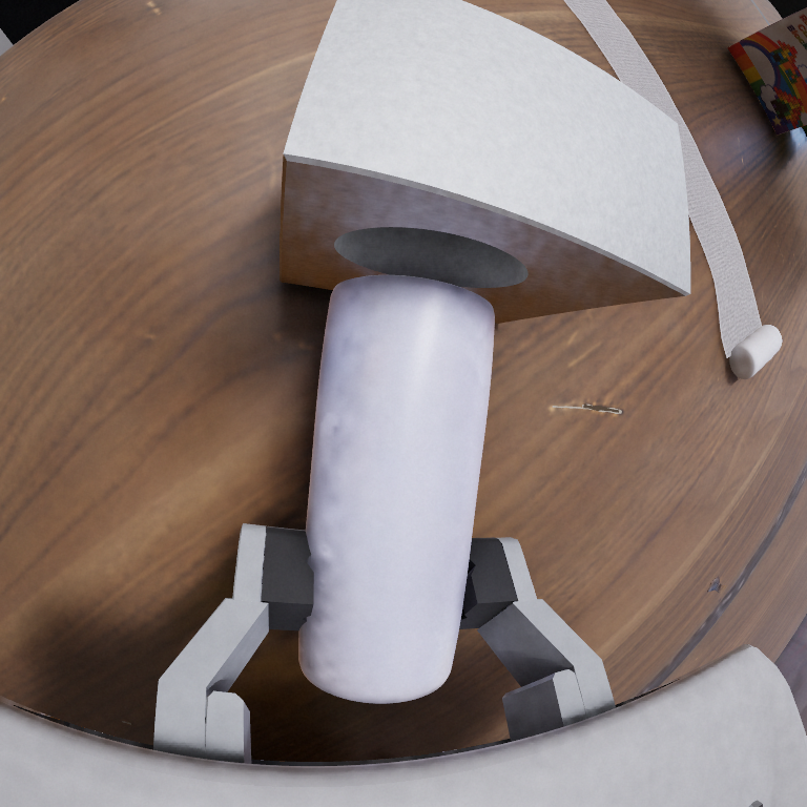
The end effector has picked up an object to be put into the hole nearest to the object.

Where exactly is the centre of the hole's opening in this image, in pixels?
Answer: (432, 262)
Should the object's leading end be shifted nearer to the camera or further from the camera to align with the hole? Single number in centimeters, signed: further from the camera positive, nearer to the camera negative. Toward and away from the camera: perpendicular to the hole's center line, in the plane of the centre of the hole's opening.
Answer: -0.96
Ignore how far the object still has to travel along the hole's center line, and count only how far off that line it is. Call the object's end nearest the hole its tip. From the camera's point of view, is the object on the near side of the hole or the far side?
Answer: The far side.
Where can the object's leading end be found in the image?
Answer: (414, 300)
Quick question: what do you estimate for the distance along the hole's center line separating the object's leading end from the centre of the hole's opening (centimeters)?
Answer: 0.60 cm
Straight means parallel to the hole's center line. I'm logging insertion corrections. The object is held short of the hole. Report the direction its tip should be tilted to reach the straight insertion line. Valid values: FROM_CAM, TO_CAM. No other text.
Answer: TO_CAM
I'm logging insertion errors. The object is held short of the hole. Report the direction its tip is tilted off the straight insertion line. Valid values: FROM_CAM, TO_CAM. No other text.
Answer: FROM_CAM
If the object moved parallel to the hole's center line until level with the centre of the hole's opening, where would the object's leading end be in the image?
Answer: (418, 273)
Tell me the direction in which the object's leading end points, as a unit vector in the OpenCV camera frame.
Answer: [0.10, -0.99, 0.06]
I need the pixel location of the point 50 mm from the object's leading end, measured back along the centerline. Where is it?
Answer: (389, 537)
